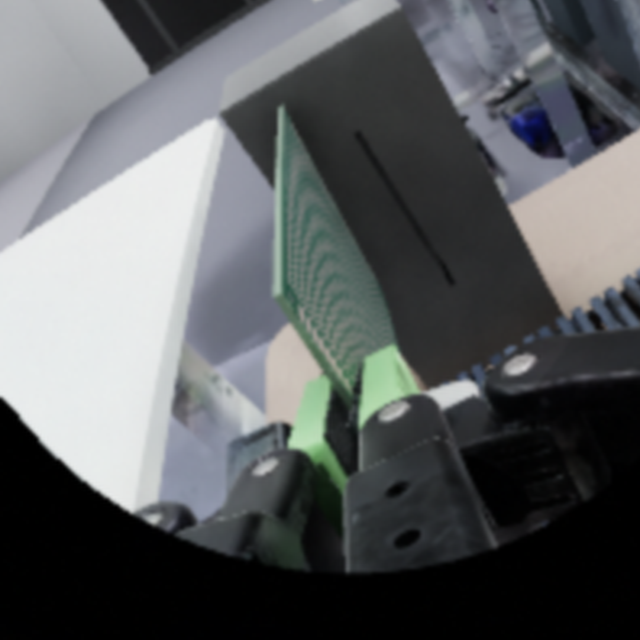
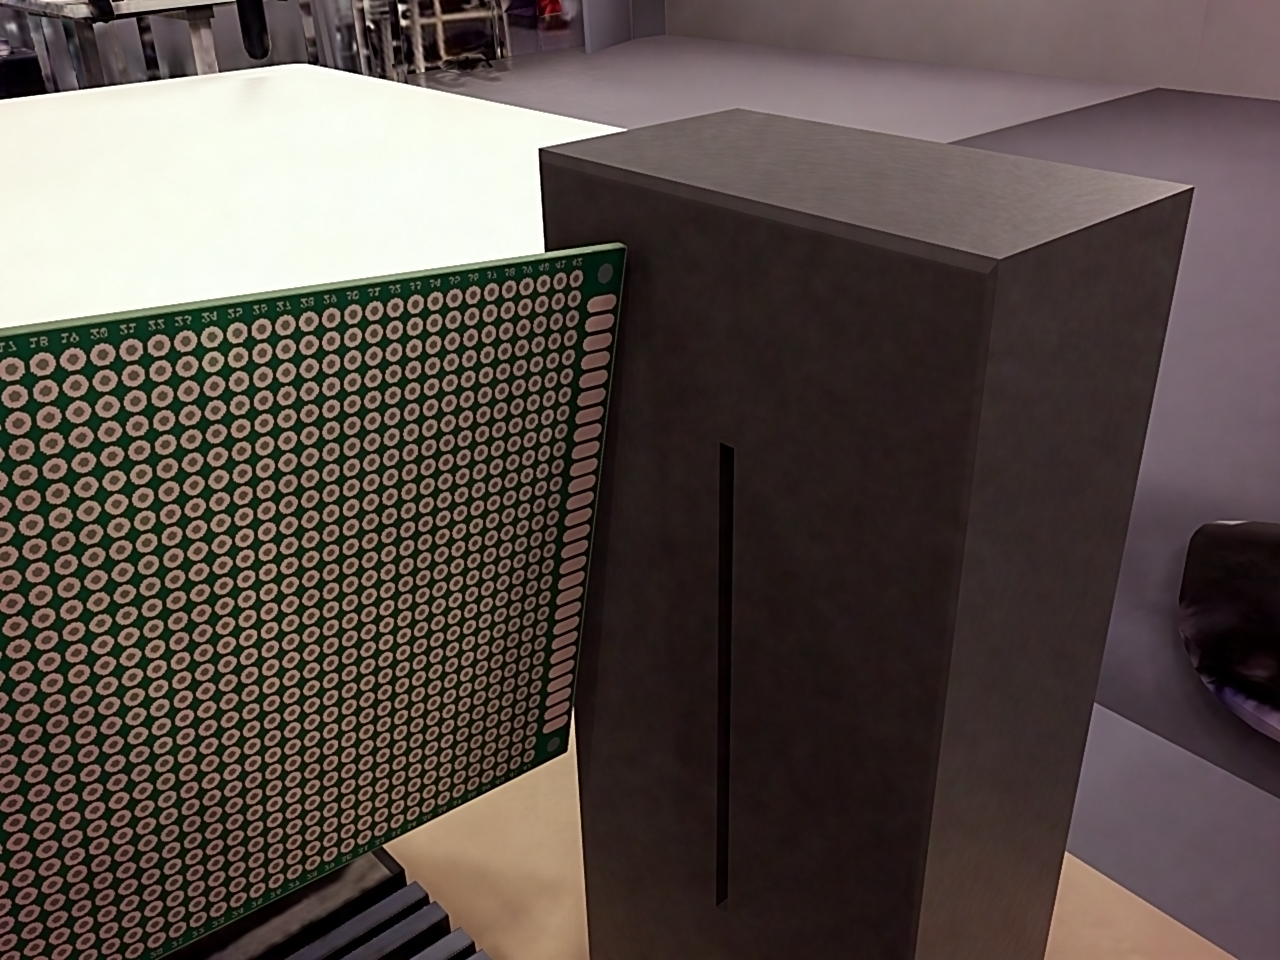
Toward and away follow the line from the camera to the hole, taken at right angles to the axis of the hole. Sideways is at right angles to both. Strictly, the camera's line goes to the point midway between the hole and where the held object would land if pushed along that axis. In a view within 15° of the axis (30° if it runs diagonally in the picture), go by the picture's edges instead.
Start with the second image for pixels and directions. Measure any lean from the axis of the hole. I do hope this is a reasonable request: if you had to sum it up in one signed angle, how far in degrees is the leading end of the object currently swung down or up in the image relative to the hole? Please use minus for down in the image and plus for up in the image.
-3.3°
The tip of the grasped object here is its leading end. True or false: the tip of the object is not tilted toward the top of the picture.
True
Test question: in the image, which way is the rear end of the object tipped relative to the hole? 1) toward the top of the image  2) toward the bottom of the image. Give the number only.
1
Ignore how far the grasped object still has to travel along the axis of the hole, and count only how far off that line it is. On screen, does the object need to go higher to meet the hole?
No
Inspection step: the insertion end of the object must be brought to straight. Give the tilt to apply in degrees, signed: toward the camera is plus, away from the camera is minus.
6.2°
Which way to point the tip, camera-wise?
Toward the camera.
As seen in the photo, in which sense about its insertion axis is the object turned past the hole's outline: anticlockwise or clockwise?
clockwise
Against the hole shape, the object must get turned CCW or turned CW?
CCW
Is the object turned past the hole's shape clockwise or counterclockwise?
clockwise
